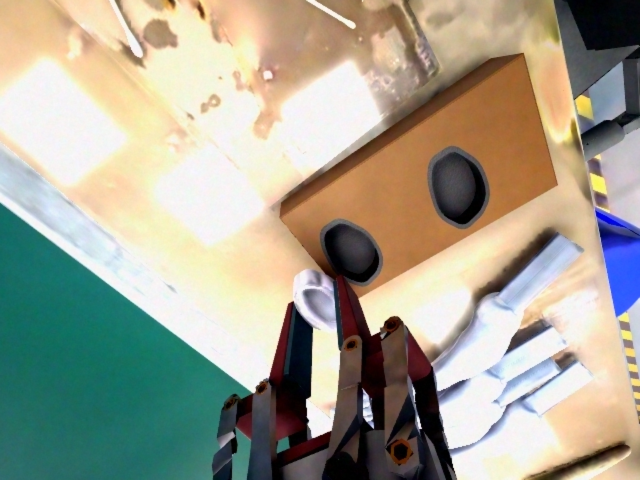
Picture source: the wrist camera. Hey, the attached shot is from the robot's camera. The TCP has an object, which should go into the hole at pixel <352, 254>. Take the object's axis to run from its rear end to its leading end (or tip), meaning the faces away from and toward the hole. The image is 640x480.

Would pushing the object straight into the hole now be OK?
Not yet. Tilt the object's rear end 2.8 degrees toward the viewer, pivoting on its leading end. Move the object 26.6 mm to the right and 21.6 mm toward the viewer. Then push it straight in.

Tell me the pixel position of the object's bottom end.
(321, 294)

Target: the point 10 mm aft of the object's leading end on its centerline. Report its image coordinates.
(322, 304)

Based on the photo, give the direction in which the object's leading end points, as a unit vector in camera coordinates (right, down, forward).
[-0.09, -0.50, 0.86]

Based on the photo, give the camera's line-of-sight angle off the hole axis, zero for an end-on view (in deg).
32.1 degrees

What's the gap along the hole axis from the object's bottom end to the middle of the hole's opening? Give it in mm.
5.9 mm

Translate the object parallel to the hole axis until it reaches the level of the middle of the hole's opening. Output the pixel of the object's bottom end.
(320, 288)

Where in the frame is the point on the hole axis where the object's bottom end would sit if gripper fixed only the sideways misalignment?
(354, 258)
